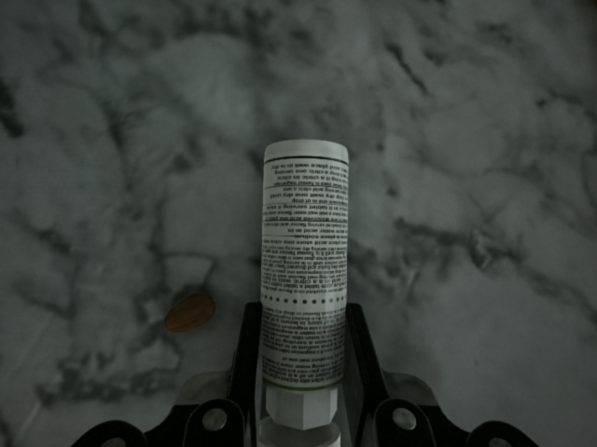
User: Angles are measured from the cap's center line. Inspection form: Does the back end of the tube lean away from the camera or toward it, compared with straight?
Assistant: The back end leans 7° toward the camera.

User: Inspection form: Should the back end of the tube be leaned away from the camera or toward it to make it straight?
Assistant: The back end should be leaned 7° away from the camera.

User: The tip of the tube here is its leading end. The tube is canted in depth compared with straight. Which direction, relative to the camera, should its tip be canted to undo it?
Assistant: Toward the camera

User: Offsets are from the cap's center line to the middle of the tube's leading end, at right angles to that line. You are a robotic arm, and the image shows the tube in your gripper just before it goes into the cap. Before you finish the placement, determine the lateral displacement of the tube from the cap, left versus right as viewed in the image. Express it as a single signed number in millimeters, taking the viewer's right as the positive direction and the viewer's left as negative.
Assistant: +2 mm

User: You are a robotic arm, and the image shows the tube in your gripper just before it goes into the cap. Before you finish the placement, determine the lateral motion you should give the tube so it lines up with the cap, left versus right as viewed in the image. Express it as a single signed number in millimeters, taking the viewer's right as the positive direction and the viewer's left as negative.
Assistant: -2 mm

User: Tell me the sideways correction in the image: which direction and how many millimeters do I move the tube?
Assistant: Left, 2 mm
